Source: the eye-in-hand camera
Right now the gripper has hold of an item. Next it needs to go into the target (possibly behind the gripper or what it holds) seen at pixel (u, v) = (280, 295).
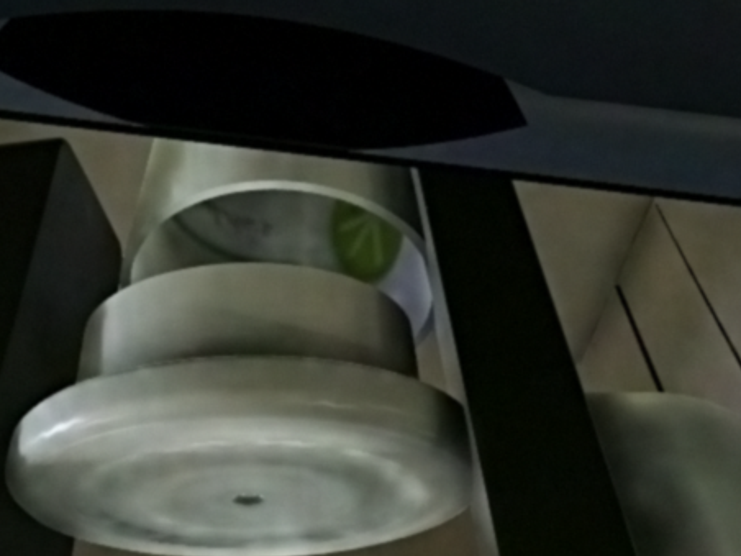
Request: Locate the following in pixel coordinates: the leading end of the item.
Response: (249, 344)
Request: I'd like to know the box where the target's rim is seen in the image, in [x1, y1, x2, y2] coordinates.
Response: [131, 188, 432, 383]
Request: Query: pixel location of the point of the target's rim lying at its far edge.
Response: (274, 383)
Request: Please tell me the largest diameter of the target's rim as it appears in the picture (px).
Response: 302 px
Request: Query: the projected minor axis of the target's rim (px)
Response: 193 px
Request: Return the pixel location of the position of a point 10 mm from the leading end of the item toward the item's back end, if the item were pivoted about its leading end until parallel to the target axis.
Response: (239, 475)
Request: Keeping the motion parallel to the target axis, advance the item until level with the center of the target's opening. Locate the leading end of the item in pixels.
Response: (253, 281)
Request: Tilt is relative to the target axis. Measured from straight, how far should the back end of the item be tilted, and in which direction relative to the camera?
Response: 10°, toward the camera
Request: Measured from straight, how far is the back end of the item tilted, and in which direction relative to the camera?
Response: 10°, away from the camera
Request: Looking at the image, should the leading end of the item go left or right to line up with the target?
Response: Right
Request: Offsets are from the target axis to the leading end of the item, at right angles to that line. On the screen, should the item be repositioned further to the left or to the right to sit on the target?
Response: It should be repositioned further to the right.
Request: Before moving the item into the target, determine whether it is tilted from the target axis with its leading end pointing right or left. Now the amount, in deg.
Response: Left, 4°
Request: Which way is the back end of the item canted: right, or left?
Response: It's canted right.
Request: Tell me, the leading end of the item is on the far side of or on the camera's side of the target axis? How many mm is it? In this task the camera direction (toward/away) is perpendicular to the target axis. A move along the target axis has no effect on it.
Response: Camera's side, 1.8 mm
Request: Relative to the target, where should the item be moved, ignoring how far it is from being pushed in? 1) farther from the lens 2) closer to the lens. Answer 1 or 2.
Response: 1
